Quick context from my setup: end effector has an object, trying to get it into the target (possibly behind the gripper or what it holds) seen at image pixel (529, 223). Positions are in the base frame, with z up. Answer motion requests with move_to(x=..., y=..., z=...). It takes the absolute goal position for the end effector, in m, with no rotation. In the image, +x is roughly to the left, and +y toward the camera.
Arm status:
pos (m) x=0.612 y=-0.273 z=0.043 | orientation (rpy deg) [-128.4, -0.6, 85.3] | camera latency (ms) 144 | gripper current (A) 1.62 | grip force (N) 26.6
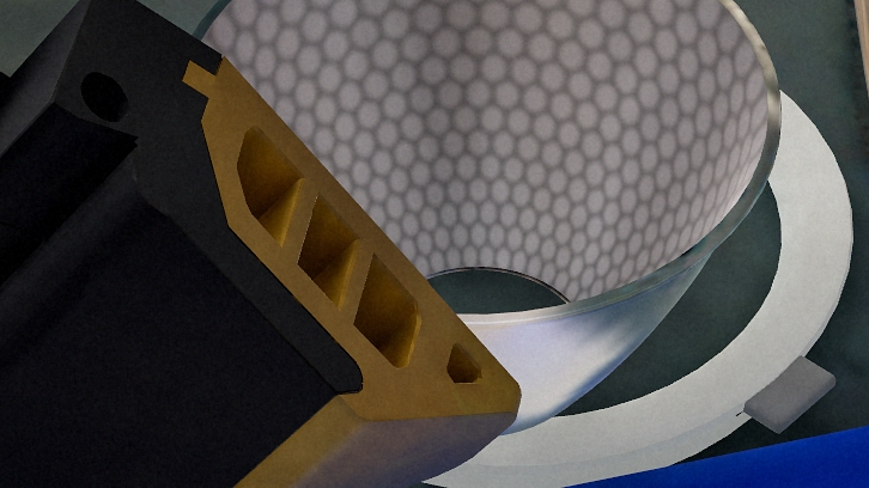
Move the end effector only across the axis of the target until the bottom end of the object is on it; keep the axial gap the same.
move_to(x=0.608, y=-0.302, z=0.043)
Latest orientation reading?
[-128.4, -0.6, 85.3]
